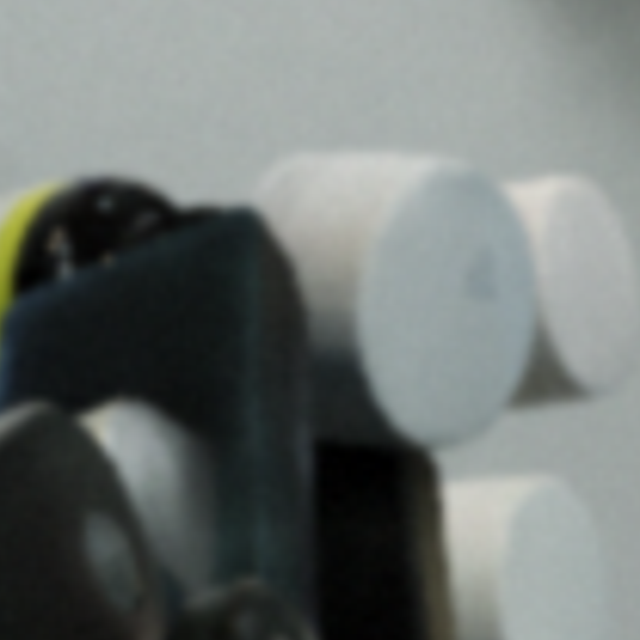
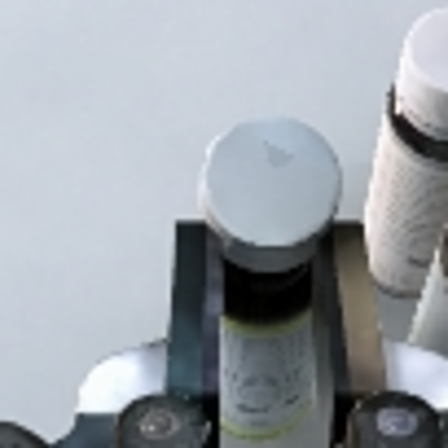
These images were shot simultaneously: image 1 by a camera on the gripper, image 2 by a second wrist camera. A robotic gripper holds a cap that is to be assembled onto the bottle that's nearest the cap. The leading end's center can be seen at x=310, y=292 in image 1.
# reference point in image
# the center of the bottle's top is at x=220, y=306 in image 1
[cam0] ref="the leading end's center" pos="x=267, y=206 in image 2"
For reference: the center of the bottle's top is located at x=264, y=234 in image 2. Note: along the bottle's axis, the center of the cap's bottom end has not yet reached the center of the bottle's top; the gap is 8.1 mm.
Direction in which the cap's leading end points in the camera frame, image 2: [-0.04, 0.25, 0.97]
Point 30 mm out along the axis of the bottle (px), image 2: x=270, y=129
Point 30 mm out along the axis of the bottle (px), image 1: x=566, y=255
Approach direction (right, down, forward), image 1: [-0.83, 0.18, 0.53]
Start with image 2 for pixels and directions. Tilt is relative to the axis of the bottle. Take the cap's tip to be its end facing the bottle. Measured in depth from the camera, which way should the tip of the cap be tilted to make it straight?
Toward the camera
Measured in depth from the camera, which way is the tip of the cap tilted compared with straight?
Away from the camera
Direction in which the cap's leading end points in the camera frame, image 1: [-0.75, 0.01, 0.67]
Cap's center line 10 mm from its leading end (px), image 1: x=413, y=301
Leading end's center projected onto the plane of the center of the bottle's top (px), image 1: x=223, y=305
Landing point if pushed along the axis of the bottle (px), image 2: x=266, y=232
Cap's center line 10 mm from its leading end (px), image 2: x=270, y=187
